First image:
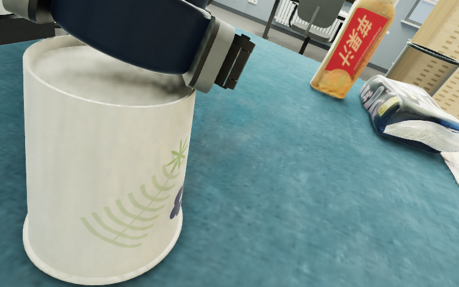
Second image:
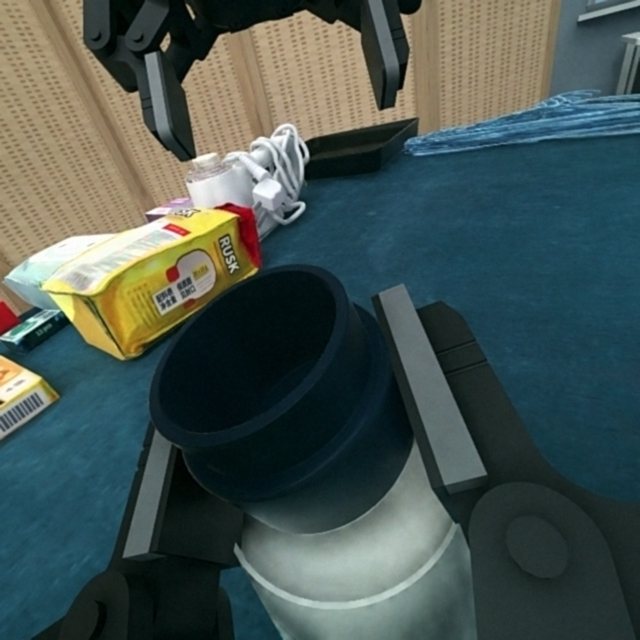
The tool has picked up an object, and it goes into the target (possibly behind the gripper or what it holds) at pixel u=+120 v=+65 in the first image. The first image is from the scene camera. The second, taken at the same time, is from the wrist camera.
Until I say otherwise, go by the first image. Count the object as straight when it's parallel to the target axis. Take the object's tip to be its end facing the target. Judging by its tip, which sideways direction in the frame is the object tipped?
Left
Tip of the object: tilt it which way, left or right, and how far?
13° to the right
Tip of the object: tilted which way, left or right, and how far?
13° to the left
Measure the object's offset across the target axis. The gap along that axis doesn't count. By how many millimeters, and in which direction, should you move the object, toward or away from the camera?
2.8 mm away from the camera
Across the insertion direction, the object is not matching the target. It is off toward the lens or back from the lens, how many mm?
Toward the lens, 2.8 mm.
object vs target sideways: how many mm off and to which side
1.3 mm, right
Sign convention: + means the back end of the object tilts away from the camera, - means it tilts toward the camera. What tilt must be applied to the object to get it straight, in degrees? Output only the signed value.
-6
